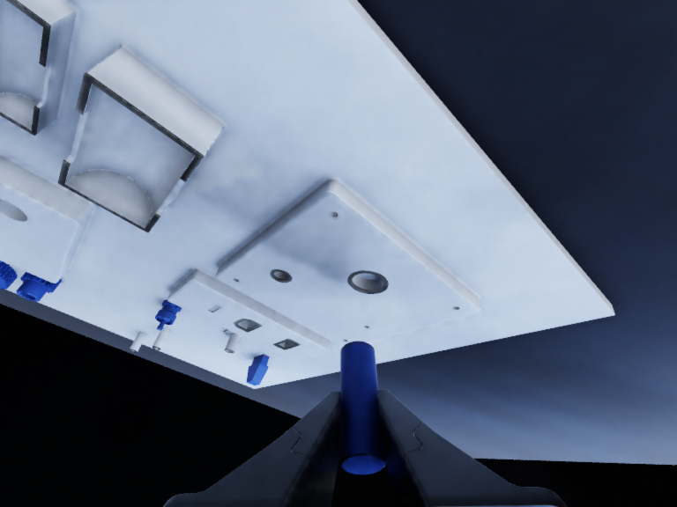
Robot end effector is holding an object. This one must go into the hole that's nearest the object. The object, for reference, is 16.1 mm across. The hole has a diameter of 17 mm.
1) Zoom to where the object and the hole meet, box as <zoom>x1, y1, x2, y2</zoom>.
<zoom>240, 220, 490, 470</zoom>
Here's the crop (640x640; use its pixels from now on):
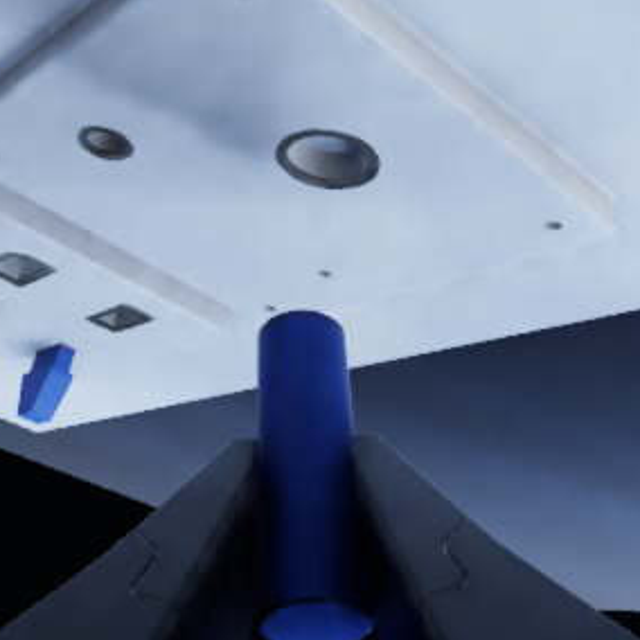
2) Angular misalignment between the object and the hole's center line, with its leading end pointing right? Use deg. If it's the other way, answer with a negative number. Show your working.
Leading end at (301, 336)
30 mm back along its center line: (309, 493)
If it were straight, that would be at (274, 511)
The difference has a component of 30.7 px right
At about 6.31 px/mm, that's 30.7 / 6.31 = 4.9 mm
Its rear end leans asin(4.9 / 30) = 9° that way, so its leading end points left
Final answer: -9
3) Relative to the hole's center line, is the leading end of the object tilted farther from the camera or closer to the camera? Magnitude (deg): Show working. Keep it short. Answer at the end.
If it were straight, the object would be seen about 68° from end-on
It's seen about 52° from end-on
Its rear end leans 68 - 52 = 16° closer to the camera, so its leading end points farther from the camera
Final answer: Farther, 16°
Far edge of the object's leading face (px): (299, 364)
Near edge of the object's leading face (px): (303, 307)
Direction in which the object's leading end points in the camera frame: [0.00, -0.58, 0.81]
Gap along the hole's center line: 37.7 mm
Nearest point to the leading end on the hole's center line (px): (301, 332)
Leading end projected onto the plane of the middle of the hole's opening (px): (326, 165)
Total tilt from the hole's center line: 19°
